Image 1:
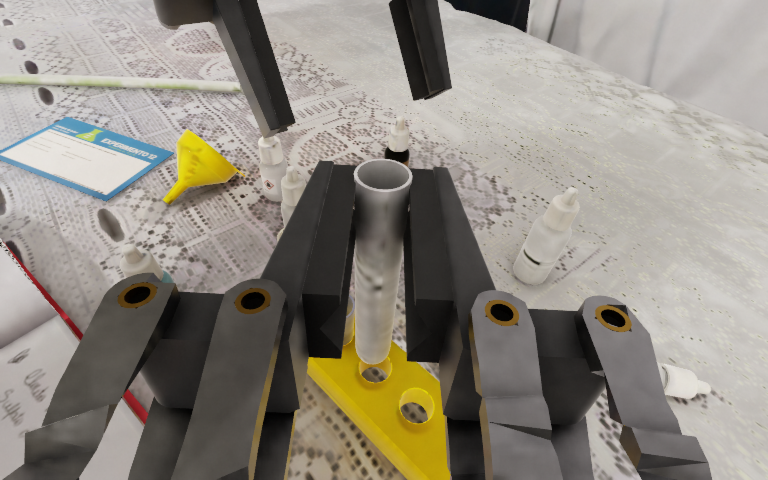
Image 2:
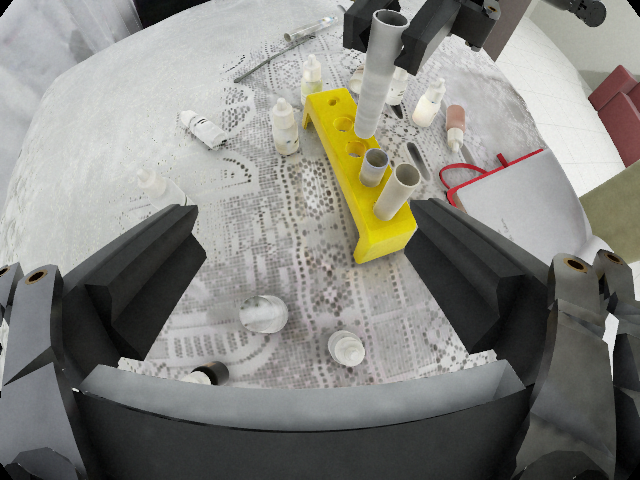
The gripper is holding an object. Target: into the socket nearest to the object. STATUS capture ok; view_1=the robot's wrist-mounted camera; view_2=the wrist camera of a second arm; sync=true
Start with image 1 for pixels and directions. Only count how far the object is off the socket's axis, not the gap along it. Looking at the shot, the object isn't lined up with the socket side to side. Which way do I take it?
Right
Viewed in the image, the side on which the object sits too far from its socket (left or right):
Left
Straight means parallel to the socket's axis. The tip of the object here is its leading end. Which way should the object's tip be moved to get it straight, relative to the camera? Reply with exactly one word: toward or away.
away
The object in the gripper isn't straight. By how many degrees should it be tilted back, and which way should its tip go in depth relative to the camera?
4°, tip away from the camera
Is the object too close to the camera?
Yes.
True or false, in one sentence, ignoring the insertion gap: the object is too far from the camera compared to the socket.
False, it is not too far from the camera.
